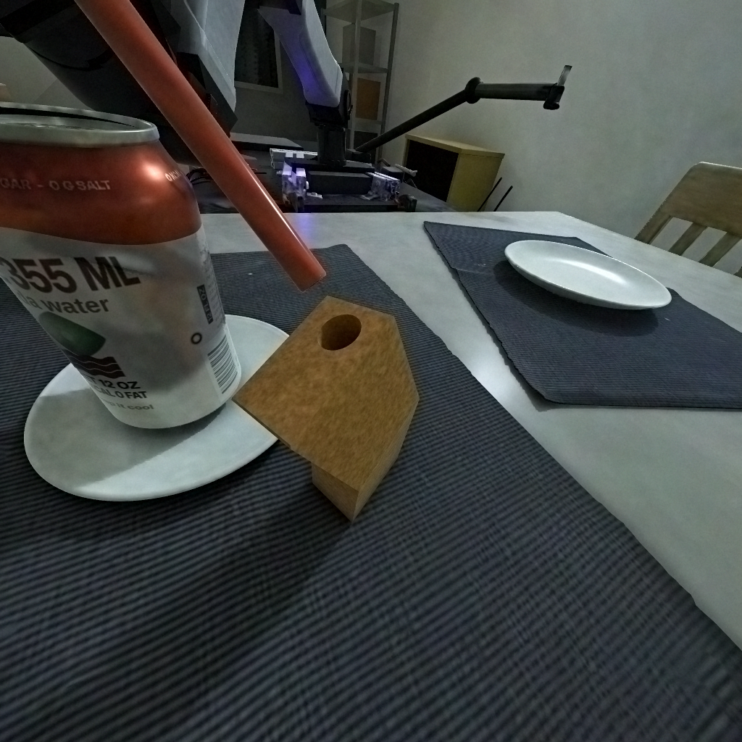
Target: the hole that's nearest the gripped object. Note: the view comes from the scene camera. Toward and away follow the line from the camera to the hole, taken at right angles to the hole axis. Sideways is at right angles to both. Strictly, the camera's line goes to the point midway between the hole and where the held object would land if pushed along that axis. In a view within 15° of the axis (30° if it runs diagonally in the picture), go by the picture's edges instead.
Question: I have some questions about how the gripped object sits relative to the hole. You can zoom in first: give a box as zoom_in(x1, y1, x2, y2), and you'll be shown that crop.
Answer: zoom_in(170, 180, 390, 400)
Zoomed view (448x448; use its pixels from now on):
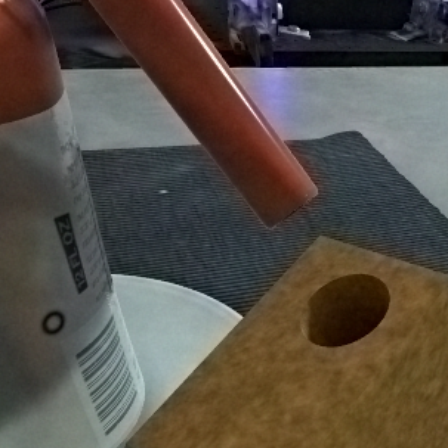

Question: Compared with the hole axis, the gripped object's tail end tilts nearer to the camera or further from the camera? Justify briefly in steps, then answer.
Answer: If it were straight, the gripped object would be seen about 59° from end-on
It's seen about 92° from end-on
Its tail end leans 92 - 59 = 33° further from the camera, so its leading end points nearer to the camera
Final answer: further

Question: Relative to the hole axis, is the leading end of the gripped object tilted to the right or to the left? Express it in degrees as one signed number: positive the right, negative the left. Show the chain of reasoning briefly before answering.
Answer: Leading end at (294, 211)
10 mm back along its center line: (241, 141)
If it were straight, that would be at (254, 141)
The difference has a component of 11.7 px to the left
At about 8.49 px/mm, that's 11.7 / 8.49 = 1.4 mm
Its tail end leans asin(1.4 / 10) = 8° that way, so its leading end points to the right
Final answer: 8

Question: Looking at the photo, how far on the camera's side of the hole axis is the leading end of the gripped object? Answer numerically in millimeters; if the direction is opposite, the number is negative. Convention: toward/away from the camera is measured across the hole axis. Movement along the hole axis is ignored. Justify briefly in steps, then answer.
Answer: Leading end at (294, 211), hole at (344, 308)
Gap along the axis ≈ 15.8 mm
Pushed straight in, it lands at (341, 295)
Its miss has a component of 13.5 px further from the camera
Scale that way ≈ 4.5 px/mm
Offset = 13.5 / 4.5 = 3.0 mm
Final answer: -3.0
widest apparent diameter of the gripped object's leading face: 64 px
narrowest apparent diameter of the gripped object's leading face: 2 px
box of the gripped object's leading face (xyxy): [268, 192, 319, 231]
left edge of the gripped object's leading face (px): (268, 231)
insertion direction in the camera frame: [0.28, 0.55, 0.79]
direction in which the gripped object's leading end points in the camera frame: [0.57, 0.75, 0.32]
